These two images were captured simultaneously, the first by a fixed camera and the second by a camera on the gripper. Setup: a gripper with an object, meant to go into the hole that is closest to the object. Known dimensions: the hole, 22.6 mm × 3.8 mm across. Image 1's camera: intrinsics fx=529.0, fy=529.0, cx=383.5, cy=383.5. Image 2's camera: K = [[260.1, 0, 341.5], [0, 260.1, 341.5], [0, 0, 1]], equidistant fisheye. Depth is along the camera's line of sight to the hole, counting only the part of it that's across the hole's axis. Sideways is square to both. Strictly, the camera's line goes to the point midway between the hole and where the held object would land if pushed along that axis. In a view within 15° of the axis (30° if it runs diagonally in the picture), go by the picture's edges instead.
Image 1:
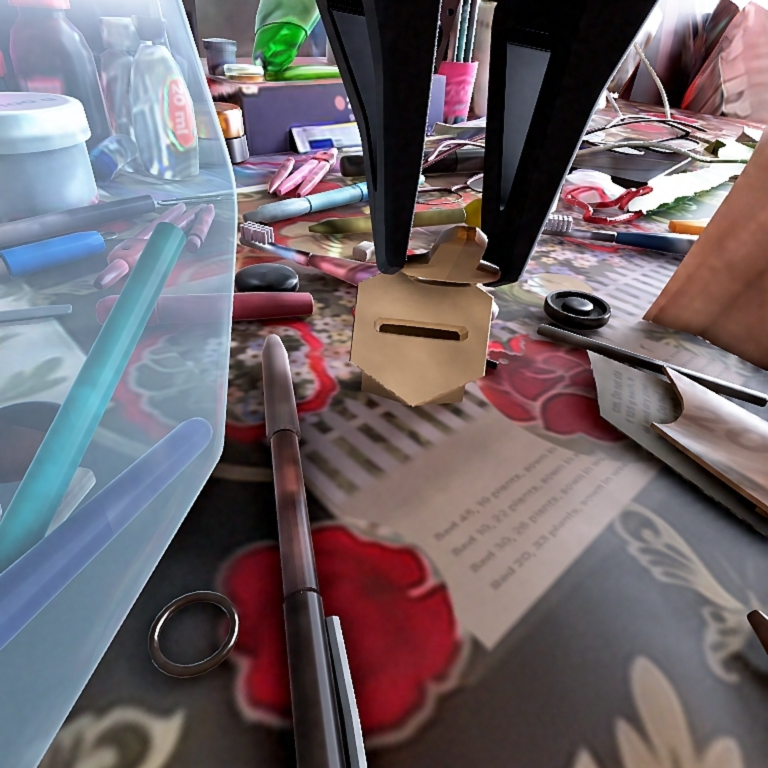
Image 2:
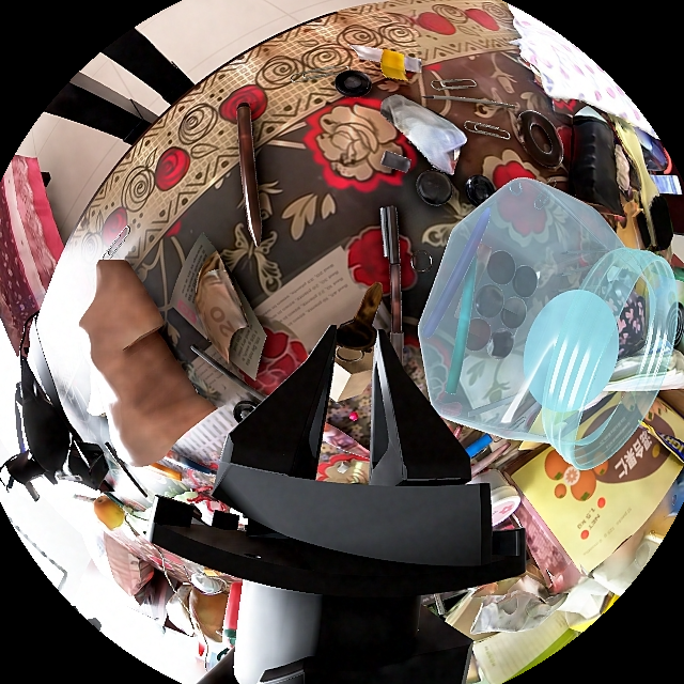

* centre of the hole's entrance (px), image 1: (420, 329)
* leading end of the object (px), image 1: (440, 283)
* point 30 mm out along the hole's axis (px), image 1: (424, 319)
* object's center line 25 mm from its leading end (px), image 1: (449, 267)
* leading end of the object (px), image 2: (346, 361)
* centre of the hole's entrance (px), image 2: (353, 346)
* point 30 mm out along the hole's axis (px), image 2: (369, 311)
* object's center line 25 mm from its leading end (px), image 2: (358, 332)
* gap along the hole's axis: 0 mm
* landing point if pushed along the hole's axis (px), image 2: (345, 361)
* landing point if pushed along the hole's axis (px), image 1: (440, 283)

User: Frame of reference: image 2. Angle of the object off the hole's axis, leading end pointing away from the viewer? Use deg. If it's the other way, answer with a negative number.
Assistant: -1.1

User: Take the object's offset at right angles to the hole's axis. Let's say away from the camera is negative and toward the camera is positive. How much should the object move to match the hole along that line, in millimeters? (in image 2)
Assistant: -12 mm

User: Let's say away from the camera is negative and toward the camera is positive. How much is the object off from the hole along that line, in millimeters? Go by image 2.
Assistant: +12 mm

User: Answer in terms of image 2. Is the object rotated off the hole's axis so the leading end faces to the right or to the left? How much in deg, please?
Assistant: right, 0.8°

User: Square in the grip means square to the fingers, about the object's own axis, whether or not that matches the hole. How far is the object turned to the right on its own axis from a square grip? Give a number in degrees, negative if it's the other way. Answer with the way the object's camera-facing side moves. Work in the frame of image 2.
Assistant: -0.9
